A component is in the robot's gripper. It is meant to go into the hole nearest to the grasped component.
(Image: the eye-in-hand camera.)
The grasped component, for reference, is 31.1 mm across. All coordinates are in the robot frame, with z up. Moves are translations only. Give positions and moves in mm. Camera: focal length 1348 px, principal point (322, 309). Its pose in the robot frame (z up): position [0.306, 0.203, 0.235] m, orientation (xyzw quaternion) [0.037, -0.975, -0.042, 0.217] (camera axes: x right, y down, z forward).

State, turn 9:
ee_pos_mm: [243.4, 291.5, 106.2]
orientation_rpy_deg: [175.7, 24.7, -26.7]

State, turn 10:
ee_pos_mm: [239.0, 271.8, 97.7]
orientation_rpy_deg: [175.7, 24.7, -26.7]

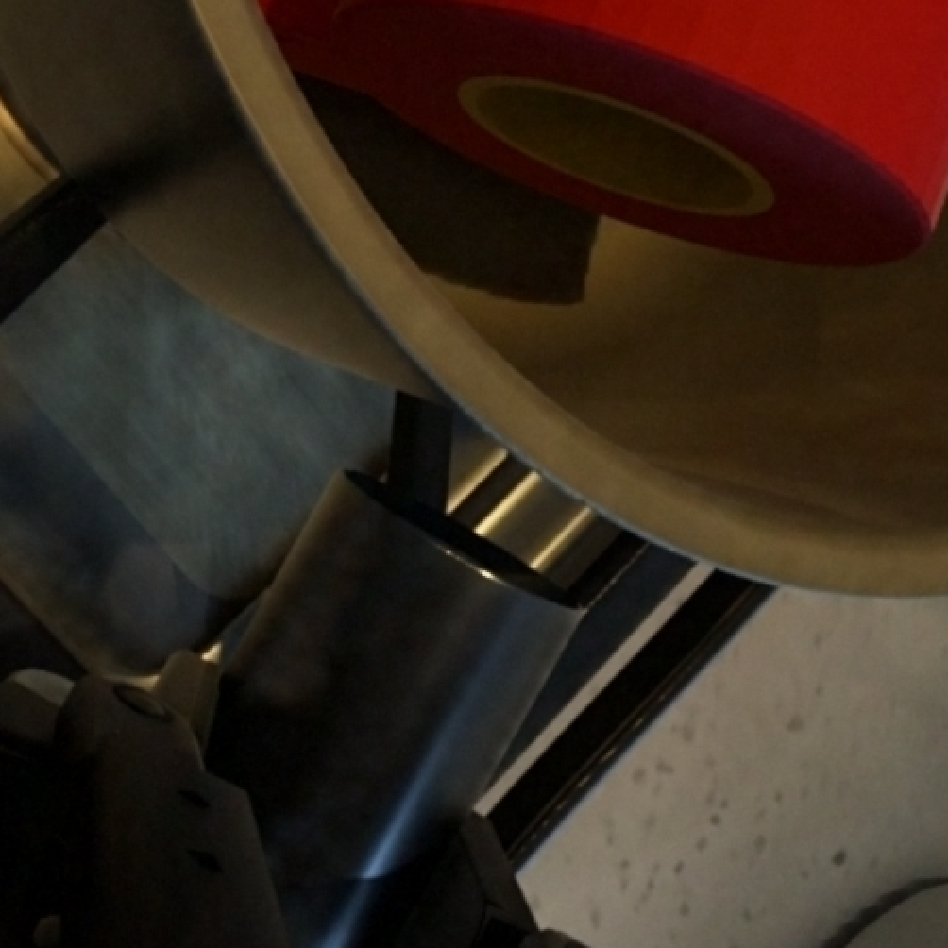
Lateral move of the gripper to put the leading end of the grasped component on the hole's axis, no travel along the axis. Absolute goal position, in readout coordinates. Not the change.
[234.9, 273.2, 91.0]
